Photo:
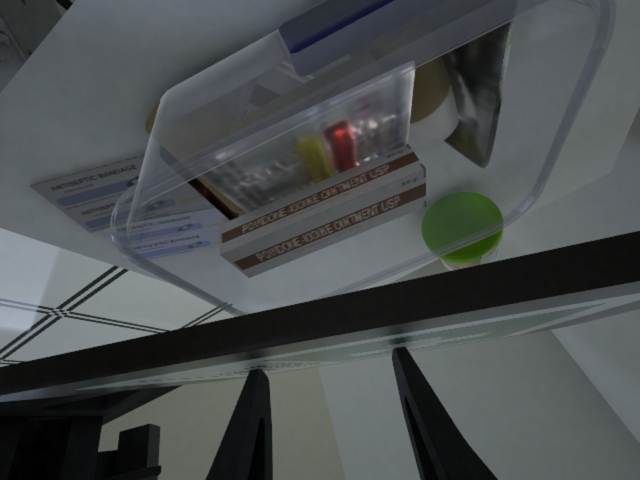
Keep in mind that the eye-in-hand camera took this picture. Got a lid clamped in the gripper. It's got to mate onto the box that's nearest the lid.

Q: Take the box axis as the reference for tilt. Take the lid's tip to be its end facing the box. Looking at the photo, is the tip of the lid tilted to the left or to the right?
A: To the right.

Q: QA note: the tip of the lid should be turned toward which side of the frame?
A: Left

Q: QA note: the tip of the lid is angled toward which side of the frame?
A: Right

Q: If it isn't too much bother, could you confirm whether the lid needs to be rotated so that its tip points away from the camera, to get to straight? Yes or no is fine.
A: Yes

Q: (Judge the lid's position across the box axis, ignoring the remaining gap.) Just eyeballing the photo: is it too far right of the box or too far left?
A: It's too far left.
